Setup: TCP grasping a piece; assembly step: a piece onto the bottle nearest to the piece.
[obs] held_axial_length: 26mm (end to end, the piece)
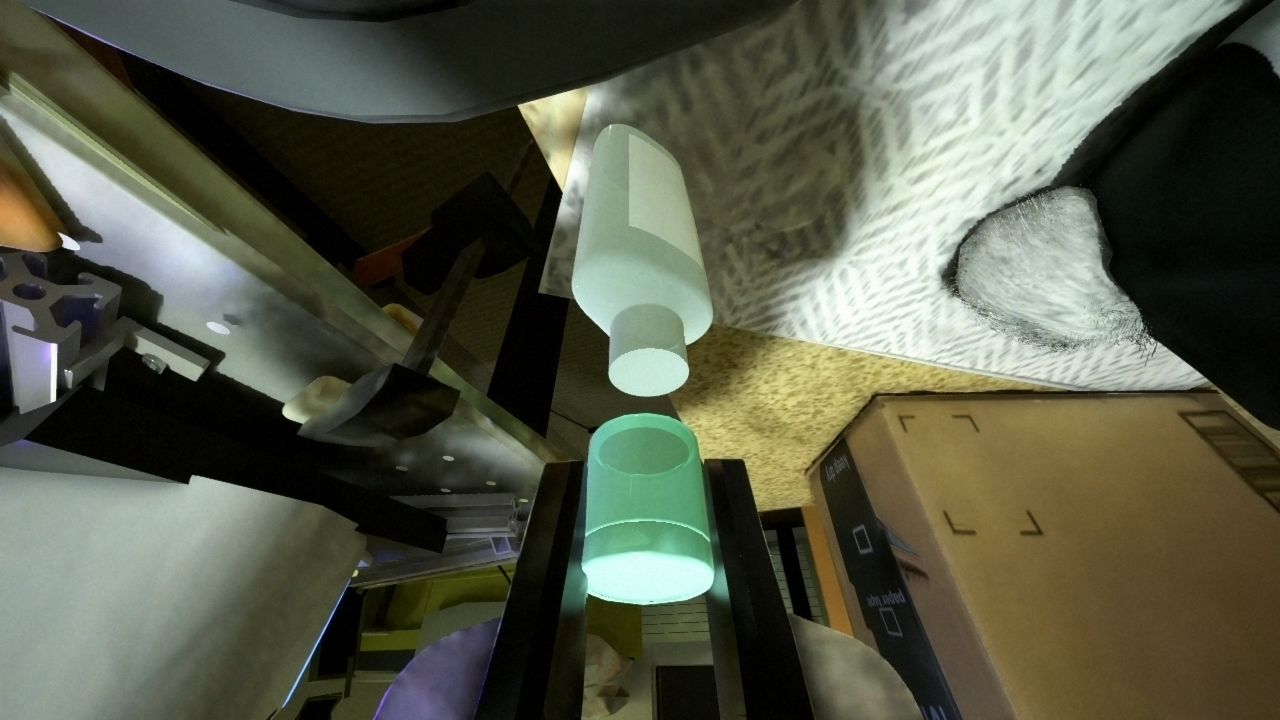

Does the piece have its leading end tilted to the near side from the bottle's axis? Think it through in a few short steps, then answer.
Leading end at [643, 447]
20 mm back along its center line: [644, 546]
If it were straight, that would be at [646, 552]
The difference has a component of 4.5 px to the near side
At about 1.34 px/mm, that's 4.5 / 1.34 = 3.4 mm
Its rear end leans asin(3.4 / 20) = 10° that way, so its leading end points to the far side
So: no

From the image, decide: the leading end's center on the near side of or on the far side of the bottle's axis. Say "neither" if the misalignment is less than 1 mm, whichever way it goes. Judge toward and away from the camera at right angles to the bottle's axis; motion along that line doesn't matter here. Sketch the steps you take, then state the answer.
Leading end at [643, 447], bottle at [648, 374]
Gap along the axis ≈ 14.0 mm
Pushed straight on, it lands at [642, 391]
Its miss has a component of 16.8 px to the far side
Scale that way ≈ 2.56 px/mm
Offset = 16.8 / 2.56 = 6.6 mm
So: far side

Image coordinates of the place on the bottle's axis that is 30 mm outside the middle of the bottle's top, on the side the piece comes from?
[654, 517]

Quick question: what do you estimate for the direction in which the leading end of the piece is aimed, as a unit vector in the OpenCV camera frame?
[0.00, -0.66, 0.75]

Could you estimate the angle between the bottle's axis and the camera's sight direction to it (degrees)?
53°

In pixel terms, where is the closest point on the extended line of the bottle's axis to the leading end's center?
[651, 432]
